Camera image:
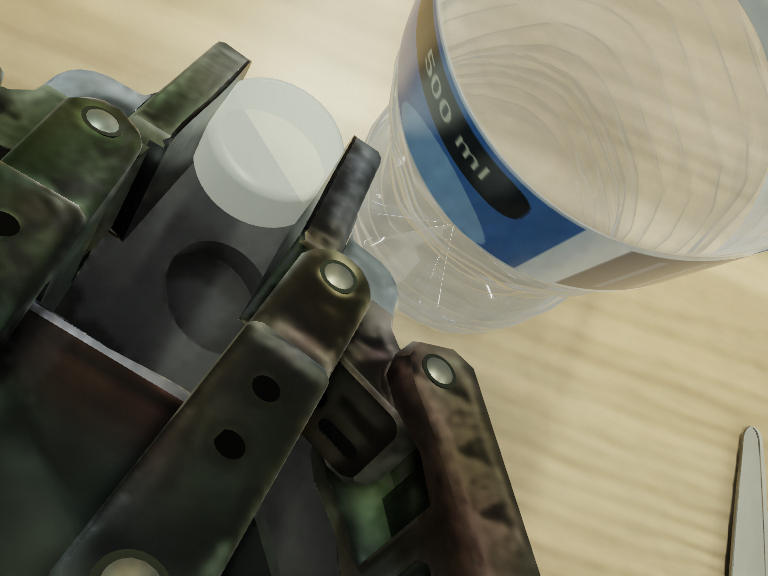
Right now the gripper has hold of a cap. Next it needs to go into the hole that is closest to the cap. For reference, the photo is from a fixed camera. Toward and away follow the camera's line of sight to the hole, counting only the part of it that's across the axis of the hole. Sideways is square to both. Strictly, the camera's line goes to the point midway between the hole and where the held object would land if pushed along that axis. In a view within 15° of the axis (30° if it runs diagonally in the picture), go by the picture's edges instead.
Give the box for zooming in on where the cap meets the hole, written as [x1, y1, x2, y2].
[0, 60, 400, 460]
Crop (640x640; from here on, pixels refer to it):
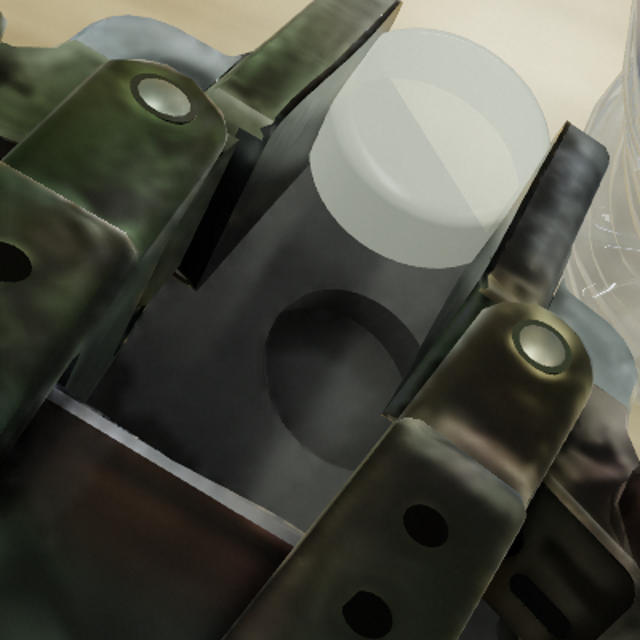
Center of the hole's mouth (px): [353, 378]
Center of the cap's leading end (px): [418, 170]
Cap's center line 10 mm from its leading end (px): [445, 124]
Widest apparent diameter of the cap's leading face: 222 px
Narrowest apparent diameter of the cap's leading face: 175 px
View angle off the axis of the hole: 37.0°
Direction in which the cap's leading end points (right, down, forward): [-0.43, 0.39, 0.82]
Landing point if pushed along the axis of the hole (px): [280, 282]
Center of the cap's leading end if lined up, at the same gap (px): [499, 283]
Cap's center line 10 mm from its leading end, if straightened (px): [467, 131]

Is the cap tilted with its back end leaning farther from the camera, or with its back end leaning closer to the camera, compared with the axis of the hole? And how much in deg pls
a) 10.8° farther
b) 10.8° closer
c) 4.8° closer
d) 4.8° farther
b

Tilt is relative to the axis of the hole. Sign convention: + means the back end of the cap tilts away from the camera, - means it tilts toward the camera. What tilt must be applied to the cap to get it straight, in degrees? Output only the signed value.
+10.8
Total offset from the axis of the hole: 16.1 mm
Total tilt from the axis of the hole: 15.2°
